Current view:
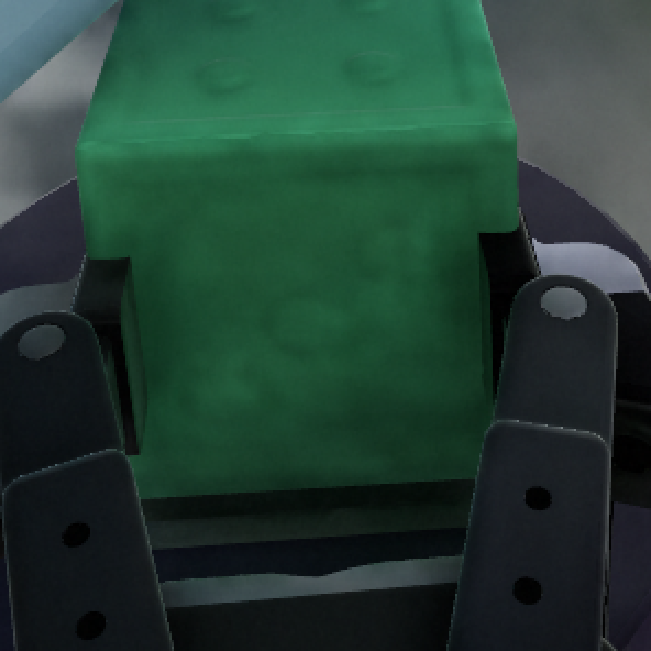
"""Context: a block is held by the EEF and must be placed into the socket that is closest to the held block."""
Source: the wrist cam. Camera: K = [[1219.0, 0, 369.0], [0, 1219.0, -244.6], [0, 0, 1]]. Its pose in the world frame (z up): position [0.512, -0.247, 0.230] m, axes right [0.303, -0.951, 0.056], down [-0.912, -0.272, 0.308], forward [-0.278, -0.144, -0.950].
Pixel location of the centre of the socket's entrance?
(285, 353)
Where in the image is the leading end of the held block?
(319, 347)
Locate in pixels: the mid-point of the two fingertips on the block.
(307, 179)
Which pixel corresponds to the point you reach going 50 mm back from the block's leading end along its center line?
(306, 56)
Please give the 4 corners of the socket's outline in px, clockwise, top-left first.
(132, 243), (445, 223), (486, 498), (73, 527)
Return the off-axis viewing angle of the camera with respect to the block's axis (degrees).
49°
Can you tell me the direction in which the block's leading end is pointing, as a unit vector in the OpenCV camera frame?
[0.03, 0.96, 0.26]
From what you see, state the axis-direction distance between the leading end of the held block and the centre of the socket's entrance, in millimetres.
5 mm
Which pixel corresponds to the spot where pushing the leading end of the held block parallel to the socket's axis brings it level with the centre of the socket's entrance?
(321, 370)
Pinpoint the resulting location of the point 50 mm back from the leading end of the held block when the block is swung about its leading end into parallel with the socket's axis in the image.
(300, 65)
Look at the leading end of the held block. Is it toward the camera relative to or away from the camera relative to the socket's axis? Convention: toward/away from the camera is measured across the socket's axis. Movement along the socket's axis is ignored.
toward
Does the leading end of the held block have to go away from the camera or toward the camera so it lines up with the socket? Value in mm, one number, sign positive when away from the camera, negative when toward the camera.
4
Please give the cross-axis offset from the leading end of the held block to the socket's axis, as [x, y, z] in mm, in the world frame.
[-1.9, 5.2, -3.9]
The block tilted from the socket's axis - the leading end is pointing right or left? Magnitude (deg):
left, 1°
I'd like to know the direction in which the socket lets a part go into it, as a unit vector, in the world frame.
[-0.94, -0.34, 0.00]
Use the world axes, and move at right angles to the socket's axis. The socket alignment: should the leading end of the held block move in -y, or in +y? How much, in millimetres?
+y, 5 mm
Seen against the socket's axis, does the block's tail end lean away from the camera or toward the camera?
away
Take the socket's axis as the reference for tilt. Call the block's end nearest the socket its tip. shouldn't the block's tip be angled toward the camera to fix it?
no
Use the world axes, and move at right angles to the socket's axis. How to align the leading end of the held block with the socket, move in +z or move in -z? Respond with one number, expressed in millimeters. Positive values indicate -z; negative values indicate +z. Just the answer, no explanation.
4
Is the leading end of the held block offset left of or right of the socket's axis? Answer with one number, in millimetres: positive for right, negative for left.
5
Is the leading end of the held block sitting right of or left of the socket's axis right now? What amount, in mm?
right, 5 mm
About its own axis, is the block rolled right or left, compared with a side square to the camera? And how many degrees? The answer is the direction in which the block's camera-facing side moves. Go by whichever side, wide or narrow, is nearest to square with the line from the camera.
left, 2°
